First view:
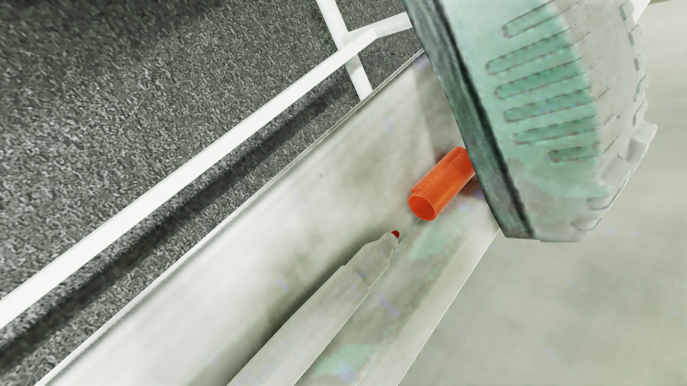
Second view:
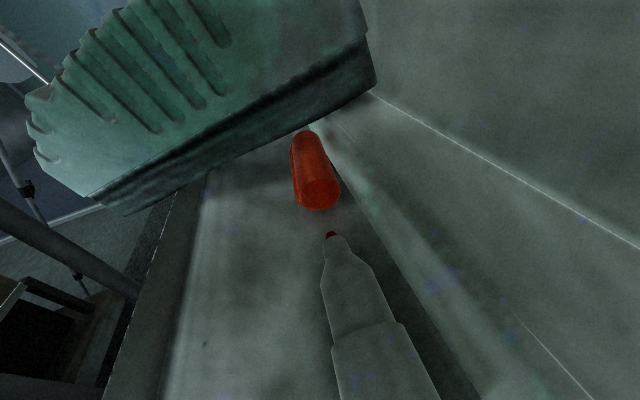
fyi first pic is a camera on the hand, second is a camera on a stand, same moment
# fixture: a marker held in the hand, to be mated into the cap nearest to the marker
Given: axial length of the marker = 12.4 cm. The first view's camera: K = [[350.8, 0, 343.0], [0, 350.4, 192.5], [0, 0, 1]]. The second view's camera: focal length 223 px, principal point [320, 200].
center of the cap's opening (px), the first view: [421, 207]
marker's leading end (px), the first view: [397, 231]
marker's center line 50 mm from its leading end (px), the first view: [322, 315]
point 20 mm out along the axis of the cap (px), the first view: [396, 233]
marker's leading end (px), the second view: [330, 233]
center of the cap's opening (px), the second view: [319, 194]
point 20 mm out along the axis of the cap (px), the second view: [330, 235]
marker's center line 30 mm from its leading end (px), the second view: [367, 339]
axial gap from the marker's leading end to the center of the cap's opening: 18.8 mm
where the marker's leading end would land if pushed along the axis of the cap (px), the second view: [320, 195]
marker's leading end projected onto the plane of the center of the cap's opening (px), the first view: [421, 207]
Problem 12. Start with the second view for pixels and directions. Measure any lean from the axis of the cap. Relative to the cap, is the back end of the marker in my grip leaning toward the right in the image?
Yes
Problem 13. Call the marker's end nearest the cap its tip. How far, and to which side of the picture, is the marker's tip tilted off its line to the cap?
3° to the left
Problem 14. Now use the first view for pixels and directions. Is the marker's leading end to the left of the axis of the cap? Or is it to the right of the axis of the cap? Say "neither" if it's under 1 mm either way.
neither
